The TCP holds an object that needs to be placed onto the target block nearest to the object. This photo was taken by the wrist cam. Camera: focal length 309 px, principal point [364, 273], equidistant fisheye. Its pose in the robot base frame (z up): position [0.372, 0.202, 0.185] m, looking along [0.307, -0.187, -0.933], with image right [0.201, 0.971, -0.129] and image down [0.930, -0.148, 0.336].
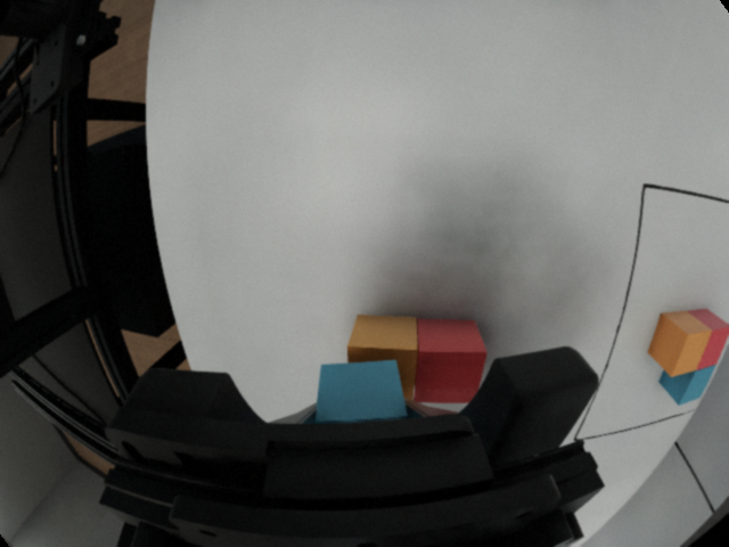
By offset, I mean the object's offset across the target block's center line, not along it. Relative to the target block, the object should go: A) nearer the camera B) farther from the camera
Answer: A
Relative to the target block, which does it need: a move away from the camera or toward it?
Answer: toward
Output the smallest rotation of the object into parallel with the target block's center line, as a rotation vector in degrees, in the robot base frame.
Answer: [9, -5, 0]
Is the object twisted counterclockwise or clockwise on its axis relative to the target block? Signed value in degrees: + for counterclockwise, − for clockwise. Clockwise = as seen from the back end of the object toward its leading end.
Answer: 2
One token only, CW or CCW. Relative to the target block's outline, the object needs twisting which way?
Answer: CW
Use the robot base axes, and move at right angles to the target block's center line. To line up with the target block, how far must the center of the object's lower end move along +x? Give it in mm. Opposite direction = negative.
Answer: 1.9
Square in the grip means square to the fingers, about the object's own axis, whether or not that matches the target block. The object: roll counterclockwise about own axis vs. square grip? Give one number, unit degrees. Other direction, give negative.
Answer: 1
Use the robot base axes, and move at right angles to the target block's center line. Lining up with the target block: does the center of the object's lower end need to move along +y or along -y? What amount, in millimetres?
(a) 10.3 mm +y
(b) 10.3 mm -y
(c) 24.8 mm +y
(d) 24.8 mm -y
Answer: a
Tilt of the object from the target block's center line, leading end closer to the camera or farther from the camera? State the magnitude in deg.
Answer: Closer, 2°
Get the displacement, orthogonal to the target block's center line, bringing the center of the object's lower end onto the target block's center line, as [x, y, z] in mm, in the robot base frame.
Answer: [1.9, 10.3, 0.0]
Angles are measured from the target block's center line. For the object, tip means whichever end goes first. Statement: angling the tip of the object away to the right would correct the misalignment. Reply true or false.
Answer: true
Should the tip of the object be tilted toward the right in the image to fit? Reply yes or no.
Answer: yes
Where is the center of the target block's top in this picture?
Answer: [381, 375]
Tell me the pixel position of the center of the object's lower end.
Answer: [360, 389]
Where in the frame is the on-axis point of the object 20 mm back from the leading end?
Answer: [362, 415]
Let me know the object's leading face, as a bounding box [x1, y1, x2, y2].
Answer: [320, 359, 396, 413]
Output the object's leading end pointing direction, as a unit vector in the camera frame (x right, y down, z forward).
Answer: [-0.04, -0.39, 0.92]
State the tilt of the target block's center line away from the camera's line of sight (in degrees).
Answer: 39°
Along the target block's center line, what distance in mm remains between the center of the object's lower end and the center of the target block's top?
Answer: 13.1 mm
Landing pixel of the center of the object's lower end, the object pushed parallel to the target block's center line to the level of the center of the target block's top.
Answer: [363, 374]
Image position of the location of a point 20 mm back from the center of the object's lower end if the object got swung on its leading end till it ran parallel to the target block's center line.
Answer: [355, 413]
